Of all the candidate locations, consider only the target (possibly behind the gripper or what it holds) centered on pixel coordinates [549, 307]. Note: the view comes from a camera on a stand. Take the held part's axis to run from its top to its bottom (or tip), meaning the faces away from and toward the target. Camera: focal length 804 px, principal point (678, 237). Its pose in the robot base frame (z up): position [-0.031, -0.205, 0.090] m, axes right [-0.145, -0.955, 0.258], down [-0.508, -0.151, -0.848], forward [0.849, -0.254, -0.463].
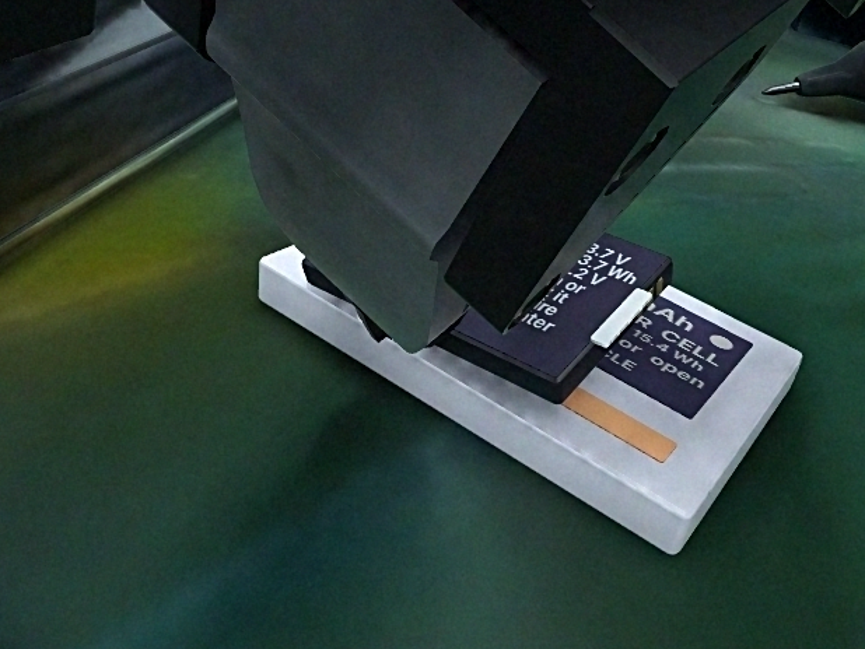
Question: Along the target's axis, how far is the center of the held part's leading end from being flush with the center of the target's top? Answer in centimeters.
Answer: 0.73 cm
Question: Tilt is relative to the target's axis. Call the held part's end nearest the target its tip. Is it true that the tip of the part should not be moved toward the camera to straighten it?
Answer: No
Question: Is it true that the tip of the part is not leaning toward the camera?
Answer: Yes
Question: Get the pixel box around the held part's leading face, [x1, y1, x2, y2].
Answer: [304, 189, 676, 410]
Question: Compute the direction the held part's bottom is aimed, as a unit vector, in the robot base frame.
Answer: [0.12, -0.26, -0.96]
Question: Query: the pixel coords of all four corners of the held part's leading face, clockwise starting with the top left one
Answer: (304, 283), (442, 189), (676, 280), (561, 410)
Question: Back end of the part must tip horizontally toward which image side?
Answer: Right
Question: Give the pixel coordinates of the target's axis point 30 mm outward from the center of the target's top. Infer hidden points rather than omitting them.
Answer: (582, 158)
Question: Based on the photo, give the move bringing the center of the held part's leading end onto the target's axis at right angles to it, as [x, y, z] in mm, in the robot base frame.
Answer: [5.3, -10.8, 0.0]
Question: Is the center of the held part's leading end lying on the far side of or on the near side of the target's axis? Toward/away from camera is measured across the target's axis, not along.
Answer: Near side
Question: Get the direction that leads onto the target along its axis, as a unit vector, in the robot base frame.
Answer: [0.00, 0.00, -1.00]
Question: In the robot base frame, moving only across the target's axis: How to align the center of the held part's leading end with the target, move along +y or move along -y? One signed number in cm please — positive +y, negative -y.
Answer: -1.08
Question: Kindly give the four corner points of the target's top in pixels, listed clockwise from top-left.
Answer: (253, 256), (461, 175), (807, 351), (691, 520)
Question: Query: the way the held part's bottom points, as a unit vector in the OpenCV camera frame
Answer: [-0.02, 0.79, 0.61]
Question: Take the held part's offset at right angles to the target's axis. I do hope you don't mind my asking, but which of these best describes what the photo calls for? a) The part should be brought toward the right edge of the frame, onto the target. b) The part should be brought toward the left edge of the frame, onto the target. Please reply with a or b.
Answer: a
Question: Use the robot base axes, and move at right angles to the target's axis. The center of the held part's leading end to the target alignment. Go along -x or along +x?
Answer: +x
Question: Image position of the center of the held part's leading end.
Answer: (492, 282)
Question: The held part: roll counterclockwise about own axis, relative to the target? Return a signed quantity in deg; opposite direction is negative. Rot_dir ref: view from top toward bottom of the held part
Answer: -1.4
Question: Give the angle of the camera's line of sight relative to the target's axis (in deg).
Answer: 55.3°
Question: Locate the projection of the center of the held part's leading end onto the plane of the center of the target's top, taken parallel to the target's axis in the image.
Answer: (485, 317)
